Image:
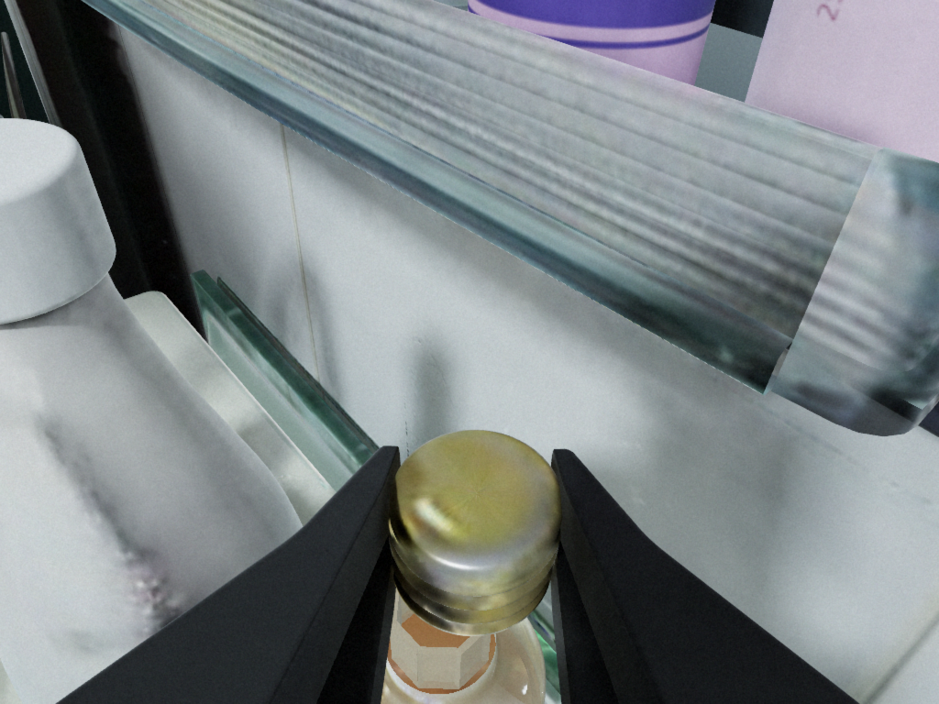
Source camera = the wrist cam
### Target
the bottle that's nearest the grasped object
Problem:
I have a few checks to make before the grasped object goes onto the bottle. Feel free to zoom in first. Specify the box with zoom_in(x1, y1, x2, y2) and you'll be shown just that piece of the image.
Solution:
zoom_in(300, 404, 600, 704)
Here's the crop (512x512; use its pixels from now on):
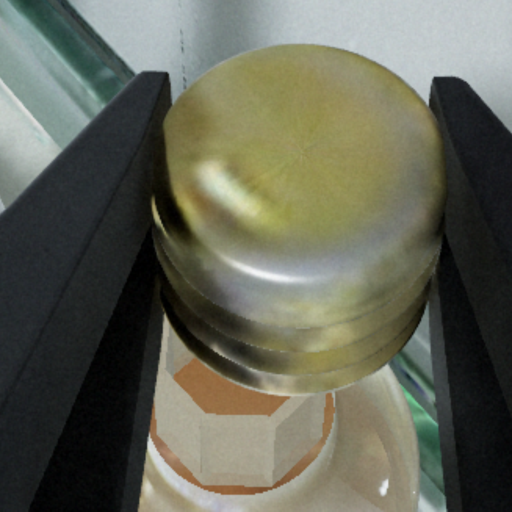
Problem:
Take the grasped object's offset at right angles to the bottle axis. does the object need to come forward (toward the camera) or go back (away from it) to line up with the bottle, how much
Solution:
back, 6.3 mm
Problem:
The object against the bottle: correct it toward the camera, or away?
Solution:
away
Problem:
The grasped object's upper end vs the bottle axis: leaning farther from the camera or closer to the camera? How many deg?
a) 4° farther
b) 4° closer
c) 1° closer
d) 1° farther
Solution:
b
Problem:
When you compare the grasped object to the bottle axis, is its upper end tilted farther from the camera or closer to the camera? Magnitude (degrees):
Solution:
Closer, 4°
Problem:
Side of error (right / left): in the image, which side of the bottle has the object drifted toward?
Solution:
Right
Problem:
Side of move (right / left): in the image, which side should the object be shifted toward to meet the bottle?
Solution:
Left
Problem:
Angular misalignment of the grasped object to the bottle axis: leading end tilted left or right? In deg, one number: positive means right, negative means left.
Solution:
1
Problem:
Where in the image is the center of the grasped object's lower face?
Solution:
(293, 259)
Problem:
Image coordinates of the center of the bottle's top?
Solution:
(241, 342)
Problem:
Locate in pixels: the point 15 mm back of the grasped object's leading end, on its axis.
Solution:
(297, 171)
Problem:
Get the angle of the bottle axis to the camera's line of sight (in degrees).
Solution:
29°
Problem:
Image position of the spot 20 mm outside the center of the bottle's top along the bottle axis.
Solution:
(242, 240)
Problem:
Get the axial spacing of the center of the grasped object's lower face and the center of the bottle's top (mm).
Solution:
26.7 mm
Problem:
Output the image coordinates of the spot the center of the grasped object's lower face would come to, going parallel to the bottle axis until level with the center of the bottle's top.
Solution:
(285, 397)
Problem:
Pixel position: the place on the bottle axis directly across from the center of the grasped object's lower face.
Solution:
(243, 202)
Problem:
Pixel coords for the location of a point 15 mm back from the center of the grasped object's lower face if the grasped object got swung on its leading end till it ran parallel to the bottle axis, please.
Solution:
(299, 161)
